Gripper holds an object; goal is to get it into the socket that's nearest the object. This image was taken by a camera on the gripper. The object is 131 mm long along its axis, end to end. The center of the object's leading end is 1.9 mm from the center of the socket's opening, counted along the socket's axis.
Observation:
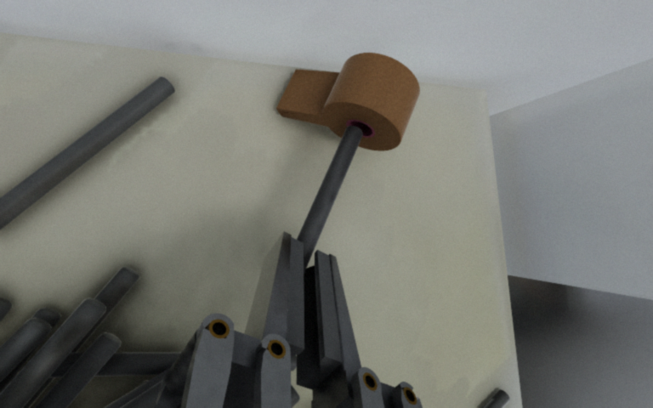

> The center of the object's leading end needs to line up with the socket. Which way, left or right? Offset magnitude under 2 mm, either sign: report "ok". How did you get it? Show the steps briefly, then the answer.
Leading end at (355, 129), socket at (360, 128)
Gap along the axis ≈ 1.9 mm
Pushed straight in, it lands at (356, 127)
Its miss has a component of 4.4 px left
Scale that way ≈ 1.63 px/mm
Offset = 4.4 / 1.63 = 2.7 mm
Answer: Right
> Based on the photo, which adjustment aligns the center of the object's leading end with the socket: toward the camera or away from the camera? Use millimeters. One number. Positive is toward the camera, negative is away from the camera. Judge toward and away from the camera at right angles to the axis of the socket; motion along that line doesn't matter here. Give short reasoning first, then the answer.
Leading end at (355, 129), socket at (360, 128)
Gap along the axis ≈ 1.9 mm
Pushed straight in, it lands at (356, 127)
Its miss has a component of 0.2 px away from the camera
Scale that way ≈ 0.77 px/mm
Offset = 0.2 / 0.77 = 0.3 mm
Answer: 0.3
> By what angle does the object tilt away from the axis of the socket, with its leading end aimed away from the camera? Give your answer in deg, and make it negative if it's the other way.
4
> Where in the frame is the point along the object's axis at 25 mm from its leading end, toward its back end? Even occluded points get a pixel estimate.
(340, 164)
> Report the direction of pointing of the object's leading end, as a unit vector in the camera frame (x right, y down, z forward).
[0.38, -0.88, 0.28]
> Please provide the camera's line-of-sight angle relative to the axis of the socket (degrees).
63
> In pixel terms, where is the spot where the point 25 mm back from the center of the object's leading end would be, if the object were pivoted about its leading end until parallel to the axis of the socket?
(339, 165)
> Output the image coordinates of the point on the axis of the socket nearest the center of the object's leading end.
(359, 131)
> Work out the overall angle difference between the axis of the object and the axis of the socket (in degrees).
4
